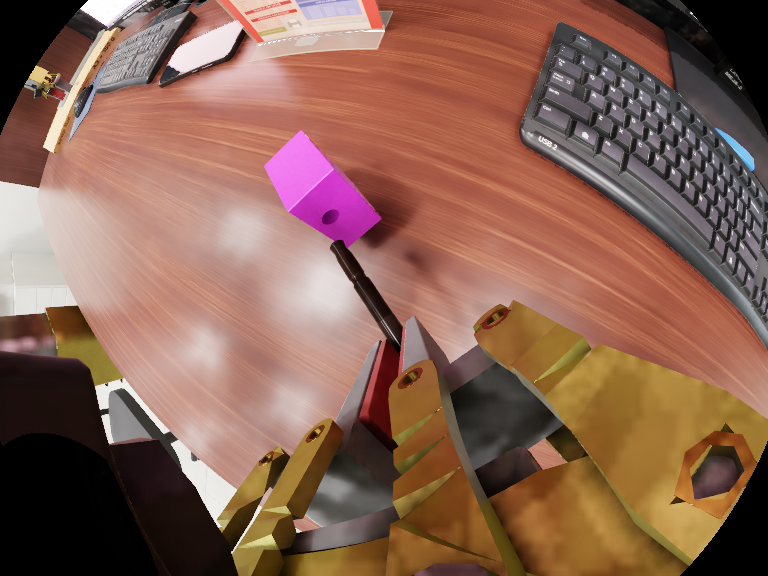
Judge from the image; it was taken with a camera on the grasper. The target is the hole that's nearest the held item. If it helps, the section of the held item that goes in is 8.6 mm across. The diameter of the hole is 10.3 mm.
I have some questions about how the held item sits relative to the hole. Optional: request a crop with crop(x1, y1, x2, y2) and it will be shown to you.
crop(270, 190, 370, 290)
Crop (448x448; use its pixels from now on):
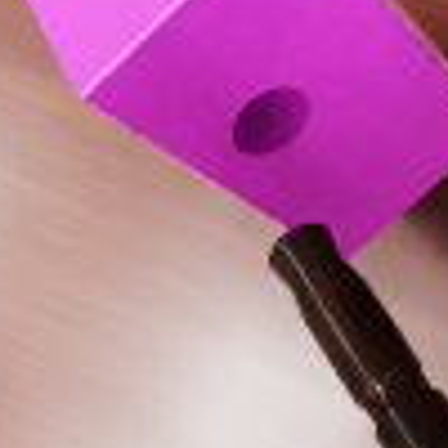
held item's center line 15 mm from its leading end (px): x=365, y=348
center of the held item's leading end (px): x=296, y=243
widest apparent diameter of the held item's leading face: 74 px
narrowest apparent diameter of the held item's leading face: 35 px
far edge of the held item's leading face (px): x=306, y=257
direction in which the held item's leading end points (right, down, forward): [-0.55, -0.79, 0.27]
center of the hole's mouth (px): x=271, y=121
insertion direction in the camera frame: [-0.52, -0.76, 0.39]
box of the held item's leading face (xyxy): [263, 217, 328, 267]
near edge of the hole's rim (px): x=256, y=96
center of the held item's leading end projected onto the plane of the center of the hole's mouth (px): x=234, y=146
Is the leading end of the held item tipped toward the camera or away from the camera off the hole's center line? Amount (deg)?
toward, 7 degrees
